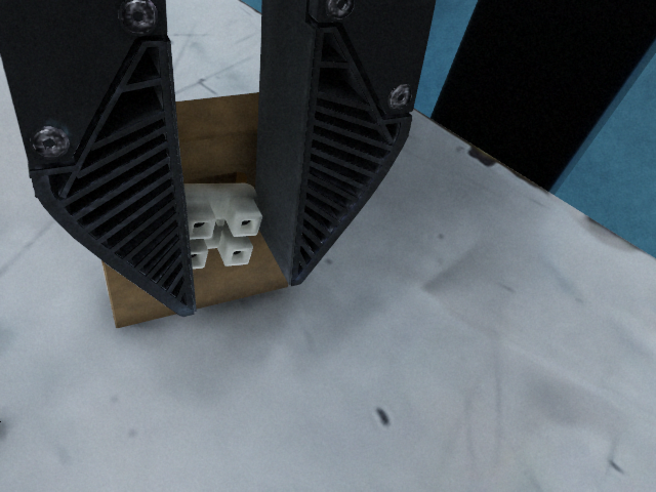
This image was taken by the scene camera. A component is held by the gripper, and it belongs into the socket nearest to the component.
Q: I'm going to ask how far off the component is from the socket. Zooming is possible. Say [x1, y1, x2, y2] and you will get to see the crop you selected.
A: [100, 70, 300, 270]
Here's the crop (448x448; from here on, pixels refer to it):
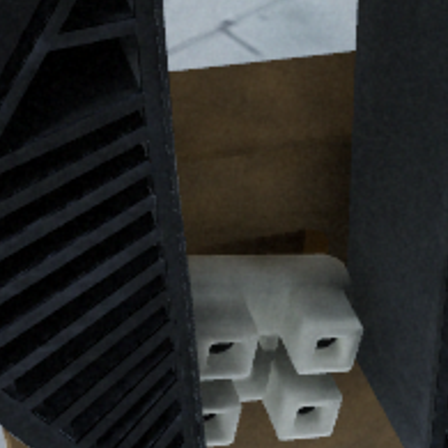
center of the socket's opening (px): (223, 301)
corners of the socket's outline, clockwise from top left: (111, 261), (330, 225), (319, 336), (121, 374)
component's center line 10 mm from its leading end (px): (259, 365)
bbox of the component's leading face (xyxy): [128, 247, 339, 368]
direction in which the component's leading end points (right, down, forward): [-0.41, -0.68, 0.61]
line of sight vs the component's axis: 44°
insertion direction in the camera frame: [-0.38, -0.77, 0.51]
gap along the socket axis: 3.8 mm
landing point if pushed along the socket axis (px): (225, 284)
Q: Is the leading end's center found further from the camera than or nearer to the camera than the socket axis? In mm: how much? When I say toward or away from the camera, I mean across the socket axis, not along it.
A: nearer, 3.0 mm
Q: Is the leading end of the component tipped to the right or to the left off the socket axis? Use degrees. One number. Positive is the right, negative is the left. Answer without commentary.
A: -2
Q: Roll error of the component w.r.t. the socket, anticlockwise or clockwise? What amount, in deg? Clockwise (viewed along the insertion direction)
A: clockwise, 12°
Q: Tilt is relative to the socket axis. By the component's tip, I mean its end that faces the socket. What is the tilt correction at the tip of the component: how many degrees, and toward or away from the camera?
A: 7° toward the camera
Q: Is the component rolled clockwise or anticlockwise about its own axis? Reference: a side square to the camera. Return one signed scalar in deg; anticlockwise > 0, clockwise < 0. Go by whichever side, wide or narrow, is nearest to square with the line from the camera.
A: -28
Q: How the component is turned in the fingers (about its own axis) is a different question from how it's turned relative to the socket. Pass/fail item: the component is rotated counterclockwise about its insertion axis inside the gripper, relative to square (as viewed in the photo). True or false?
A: False
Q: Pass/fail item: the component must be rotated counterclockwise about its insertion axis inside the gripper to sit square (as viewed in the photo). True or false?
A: True
